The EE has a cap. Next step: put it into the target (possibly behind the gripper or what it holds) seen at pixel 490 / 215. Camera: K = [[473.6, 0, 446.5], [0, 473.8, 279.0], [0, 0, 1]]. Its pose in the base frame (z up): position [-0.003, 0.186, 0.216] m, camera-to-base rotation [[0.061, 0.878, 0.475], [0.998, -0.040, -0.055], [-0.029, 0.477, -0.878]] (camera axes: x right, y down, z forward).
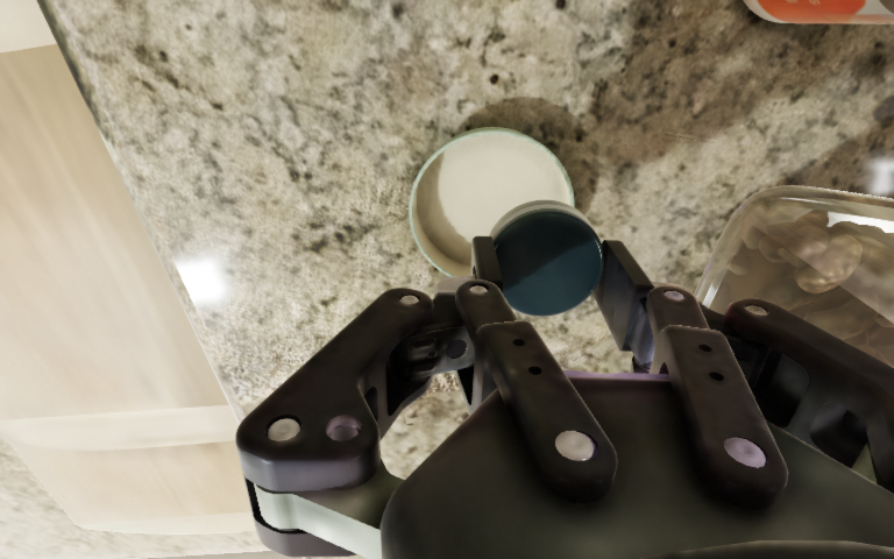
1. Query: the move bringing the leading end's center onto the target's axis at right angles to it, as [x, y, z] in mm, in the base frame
[0.2, -15.9, 0.0]
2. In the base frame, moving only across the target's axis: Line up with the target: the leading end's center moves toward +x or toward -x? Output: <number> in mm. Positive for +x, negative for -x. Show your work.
Move to the right ≈ -15.5 mm, along [-0.22, 0.98, 0.00]
Move away from the viewer ≈ -3.3 mm, along [0.98, 0.22, 0.00]
x: -15.5 × -0.22 + -3.3 × 0.98 = 0.2 mm
Final answer: +0.2
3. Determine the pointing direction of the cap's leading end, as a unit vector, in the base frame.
[0.01, 0.02, -1.00]
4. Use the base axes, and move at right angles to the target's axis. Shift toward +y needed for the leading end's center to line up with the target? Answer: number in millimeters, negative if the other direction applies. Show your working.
Move to the right ≈ -15.5 mm, along [-0.22, 0.98, 0.00]
Move away from the viewer ≈ -3.3 mm, along [0.98, 0.22, 0.00]
y: -15.5 × 0.98 + -3.3 × 0.22 = -15.9 mm
Final answer: -15.9
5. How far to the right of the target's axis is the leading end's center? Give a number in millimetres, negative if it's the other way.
+15.5
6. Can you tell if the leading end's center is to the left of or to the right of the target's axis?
Right
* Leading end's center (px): [540, 252]
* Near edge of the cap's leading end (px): [529, 201]
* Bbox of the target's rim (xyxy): [413, 134, 570, 283]
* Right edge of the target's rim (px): [570, 194]
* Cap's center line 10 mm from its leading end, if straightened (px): [544, 264]
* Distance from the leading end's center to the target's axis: 15.9 mm
